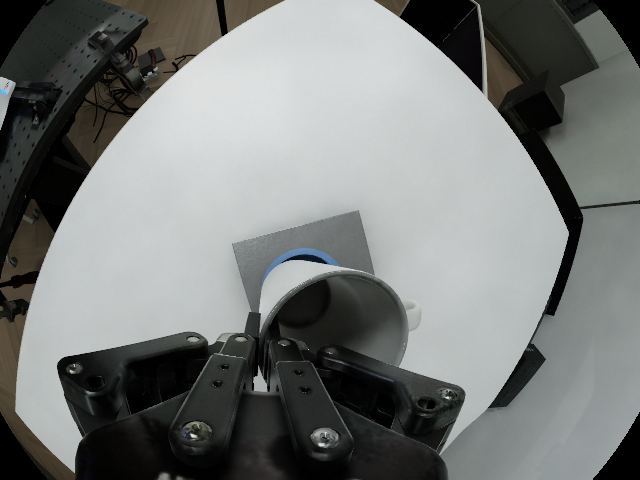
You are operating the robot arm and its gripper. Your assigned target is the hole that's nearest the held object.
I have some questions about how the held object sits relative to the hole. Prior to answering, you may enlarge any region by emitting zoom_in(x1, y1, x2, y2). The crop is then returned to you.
zoom_in(200, 190, 380, 370)
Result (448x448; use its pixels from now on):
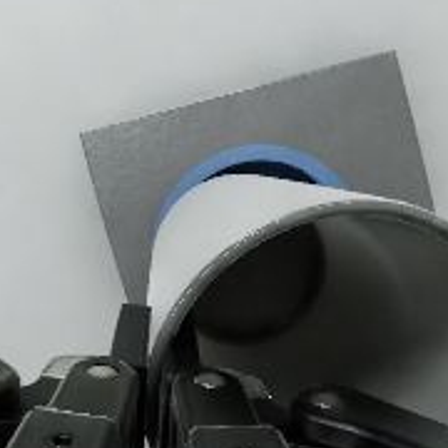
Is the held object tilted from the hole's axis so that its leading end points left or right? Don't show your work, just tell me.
left
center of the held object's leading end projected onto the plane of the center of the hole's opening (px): [239, 258]
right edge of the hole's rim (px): [351, 249]
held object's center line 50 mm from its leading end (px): [267, 296]
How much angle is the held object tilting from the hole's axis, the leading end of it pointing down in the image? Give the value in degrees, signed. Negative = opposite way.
-2
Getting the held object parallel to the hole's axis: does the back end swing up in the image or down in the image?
up
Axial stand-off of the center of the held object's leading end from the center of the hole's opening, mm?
Unclear when looking along the axis: roughly 0 to 10 mm. A side view would help.
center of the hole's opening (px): [261, 253]
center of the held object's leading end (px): [240, 260]
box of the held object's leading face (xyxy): [152, 173, 324, 341]
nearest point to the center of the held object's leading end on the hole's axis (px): [263, 255]
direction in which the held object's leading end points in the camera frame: [-0.26, -0.02, 0.96]
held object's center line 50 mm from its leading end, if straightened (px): [256, 291]
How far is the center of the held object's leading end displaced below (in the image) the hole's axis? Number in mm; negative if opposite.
2.0
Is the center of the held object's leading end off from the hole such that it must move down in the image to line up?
no
